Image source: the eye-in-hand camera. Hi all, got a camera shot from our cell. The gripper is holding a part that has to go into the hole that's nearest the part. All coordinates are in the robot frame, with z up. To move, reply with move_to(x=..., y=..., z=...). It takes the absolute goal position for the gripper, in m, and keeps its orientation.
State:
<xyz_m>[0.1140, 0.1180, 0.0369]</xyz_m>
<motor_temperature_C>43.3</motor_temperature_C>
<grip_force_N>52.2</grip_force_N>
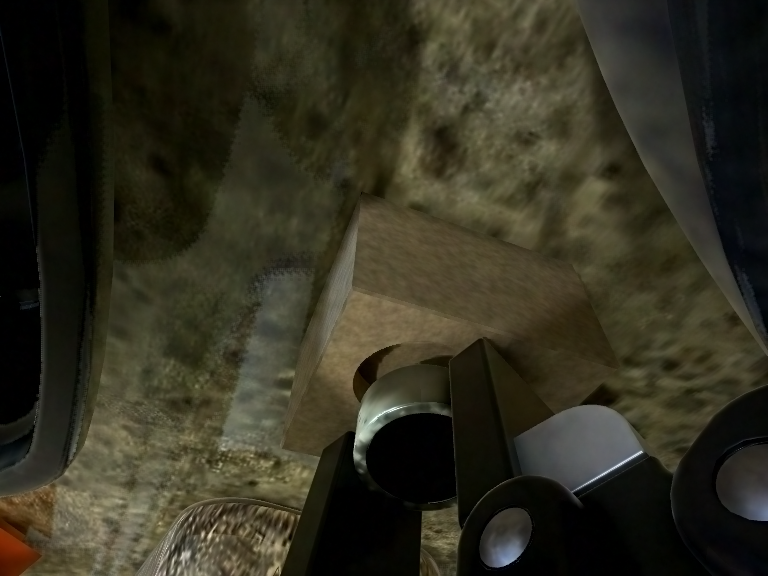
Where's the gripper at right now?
[0.1140, 0.1180, 0.0369]

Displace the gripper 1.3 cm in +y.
move_to(x=0.1140, y=0.1310, z=0.0369)

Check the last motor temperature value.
43.3 C

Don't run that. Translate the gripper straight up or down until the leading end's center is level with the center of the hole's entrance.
move_to(x=0.1140, y=0.1180, z=0.0323)
